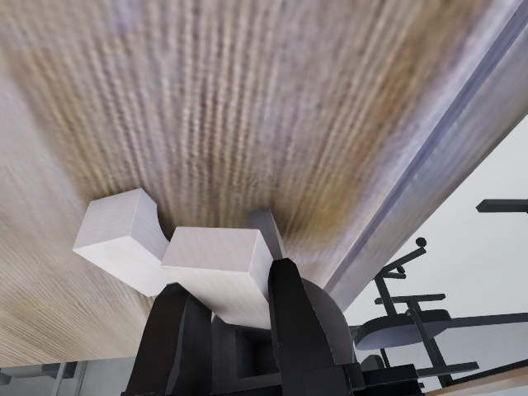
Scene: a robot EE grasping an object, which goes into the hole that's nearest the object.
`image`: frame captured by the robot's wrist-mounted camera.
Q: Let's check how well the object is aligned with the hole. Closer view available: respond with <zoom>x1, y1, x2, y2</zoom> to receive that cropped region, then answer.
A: <zoom>120, 156, 360, 396</zoom>
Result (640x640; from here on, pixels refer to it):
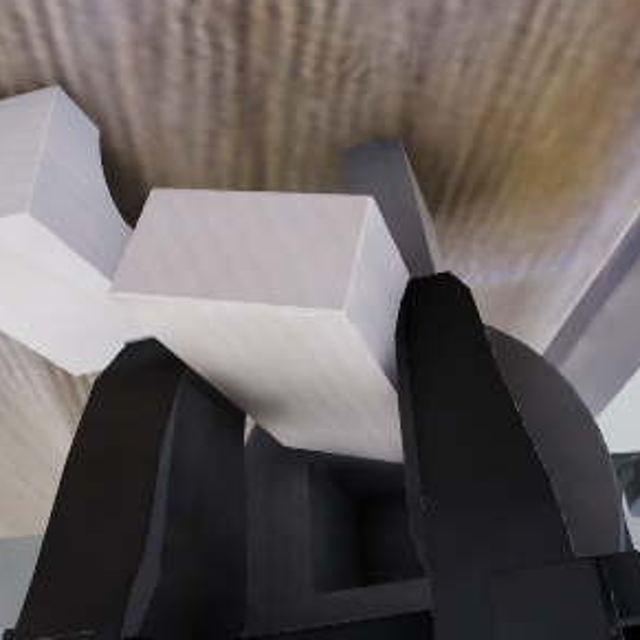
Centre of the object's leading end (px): (371,413)
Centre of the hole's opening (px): (412,505)
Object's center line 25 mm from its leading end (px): (329,359)
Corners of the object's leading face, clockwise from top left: (304,362), (460,379), (448,470), (283,447)
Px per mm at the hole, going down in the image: 6.9
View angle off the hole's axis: 16 degrees
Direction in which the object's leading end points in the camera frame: [0.24, 0.61, 0.76]
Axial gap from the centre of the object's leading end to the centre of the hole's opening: 2 mm
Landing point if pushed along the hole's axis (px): (374,416)
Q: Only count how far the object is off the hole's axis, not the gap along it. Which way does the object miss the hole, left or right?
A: left
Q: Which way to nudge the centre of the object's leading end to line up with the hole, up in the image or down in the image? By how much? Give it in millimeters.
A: 14 mm down
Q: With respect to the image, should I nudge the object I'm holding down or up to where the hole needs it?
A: down
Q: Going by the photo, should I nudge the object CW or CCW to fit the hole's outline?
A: Nudge it 17° CCW.
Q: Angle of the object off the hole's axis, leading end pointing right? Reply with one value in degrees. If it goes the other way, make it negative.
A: 0
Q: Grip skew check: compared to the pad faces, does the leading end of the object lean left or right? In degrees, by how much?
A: 0 degrees
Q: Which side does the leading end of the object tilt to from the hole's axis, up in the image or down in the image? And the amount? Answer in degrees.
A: 0 degrees
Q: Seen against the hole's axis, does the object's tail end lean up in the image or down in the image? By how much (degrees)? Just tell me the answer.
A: 0 degrees
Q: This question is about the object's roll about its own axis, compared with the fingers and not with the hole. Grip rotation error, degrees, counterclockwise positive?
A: -17°
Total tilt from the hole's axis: 0 degrees
